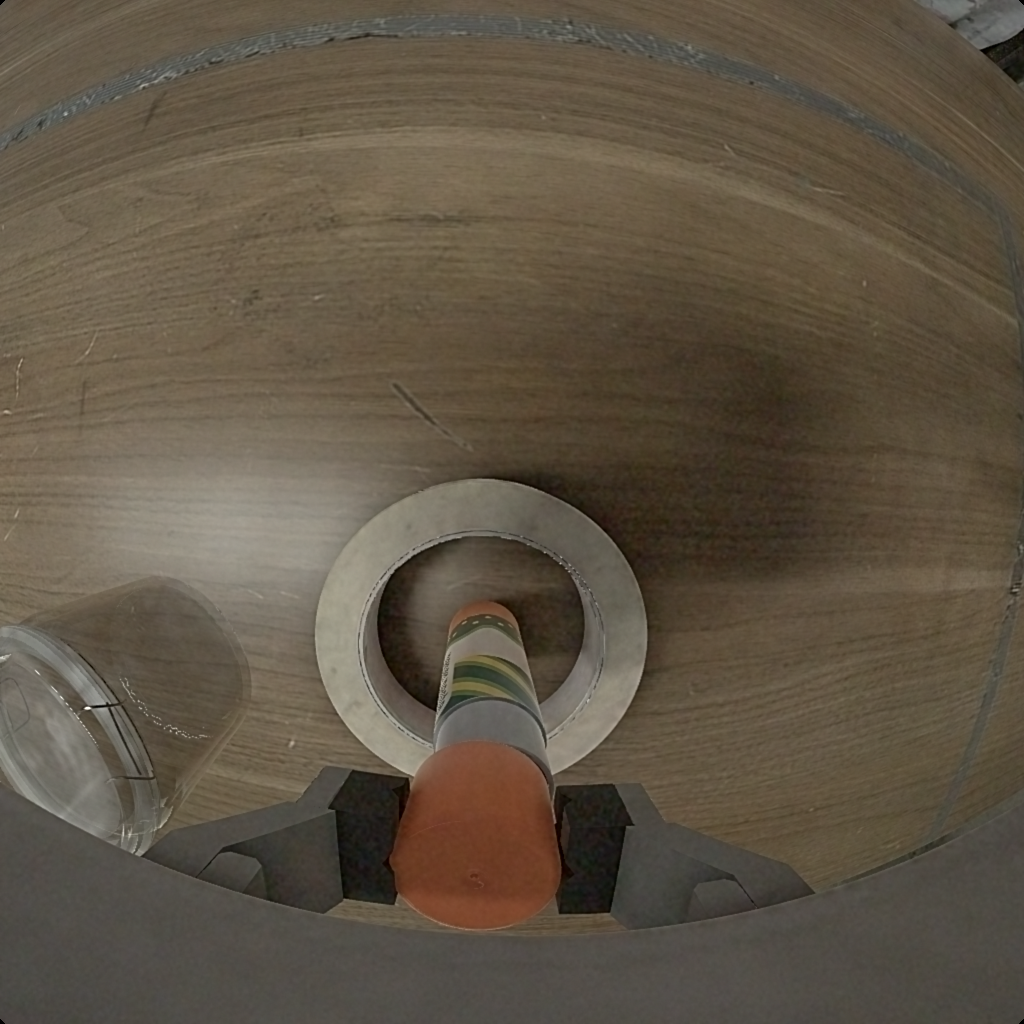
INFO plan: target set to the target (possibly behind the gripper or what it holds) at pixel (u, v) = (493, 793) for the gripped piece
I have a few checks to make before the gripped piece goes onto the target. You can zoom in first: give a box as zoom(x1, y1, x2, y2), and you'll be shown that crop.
zoom(320, 660, 570, 910)
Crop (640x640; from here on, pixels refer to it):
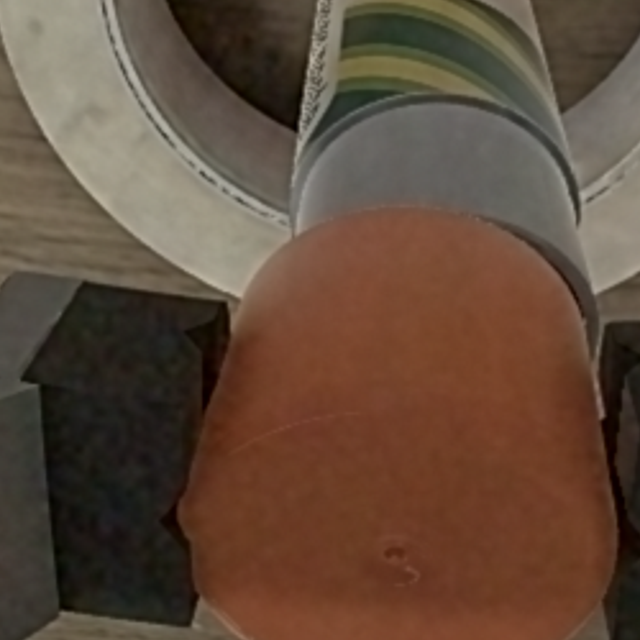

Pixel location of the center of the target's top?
[443, 342]

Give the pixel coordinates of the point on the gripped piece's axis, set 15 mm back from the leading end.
[401, 473]

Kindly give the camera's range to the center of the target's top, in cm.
10.3 cm

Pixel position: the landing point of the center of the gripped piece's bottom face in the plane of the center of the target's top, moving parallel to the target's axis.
[409, 336]

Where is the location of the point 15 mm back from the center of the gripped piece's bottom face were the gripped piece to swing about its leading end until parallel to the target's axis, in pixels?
[412, 488]

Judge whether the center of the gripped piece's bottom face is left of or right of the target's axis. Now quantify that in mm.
2.6 mm left

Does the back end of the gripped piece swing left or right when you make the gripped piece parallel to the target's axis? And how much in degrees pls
3° right

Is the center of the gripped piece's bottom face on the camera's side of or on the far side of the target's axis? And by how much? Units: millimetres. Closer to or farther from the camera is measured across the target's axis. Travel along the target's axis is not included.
0.8 mm to the camera's side

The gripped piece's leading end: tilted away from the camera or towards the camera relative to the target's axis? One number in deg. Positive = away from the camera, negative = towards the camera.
6

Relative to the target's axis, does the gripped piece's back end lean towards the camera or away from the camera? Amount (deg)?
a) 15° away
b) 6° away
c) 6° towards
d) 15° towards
c
